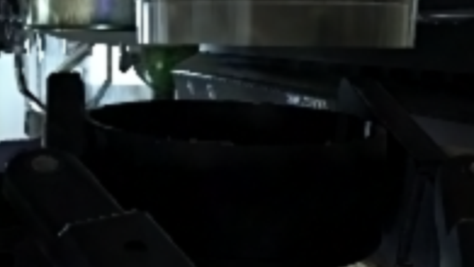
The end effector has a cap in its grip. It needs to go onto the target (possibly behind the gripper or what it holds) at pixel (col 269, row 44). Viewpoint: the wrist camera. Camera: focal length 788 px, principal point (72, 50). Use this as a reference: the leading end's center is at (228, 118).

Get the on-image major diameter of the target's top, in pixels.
277

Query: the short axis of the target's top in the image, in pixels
3

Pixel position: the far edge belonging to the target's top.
(266, 43)

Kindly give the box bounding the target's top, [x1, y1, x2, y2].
[137, 41, 413, 47]

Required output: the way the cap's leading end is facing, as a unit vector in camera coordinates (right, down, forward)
[0.02, -1.00, -0.07]

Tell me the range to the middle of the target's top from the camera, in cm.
14.9 cm

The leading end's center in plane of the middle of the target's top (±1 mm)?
no

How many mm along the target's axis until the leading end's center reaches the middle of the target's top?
14 mm

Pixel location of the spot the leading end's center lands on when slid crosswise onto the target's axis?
(268, 119)

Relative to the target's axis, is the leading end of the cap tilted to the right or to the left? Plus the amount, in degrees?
1° right

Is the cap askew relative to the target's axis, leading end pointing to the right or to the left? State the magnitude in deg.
1° right

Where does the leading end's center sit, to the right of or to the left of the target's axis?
left

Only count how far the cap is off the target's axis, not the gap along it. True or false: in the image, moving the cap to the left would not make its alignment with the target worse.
False

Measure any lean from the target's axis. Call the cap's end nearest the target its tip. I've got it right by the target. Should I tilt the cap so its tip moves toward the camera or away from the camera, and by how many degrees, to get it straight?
Tip away from the camera, 3°

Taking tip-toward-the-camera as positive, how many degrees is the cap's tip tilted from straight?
3 degrees
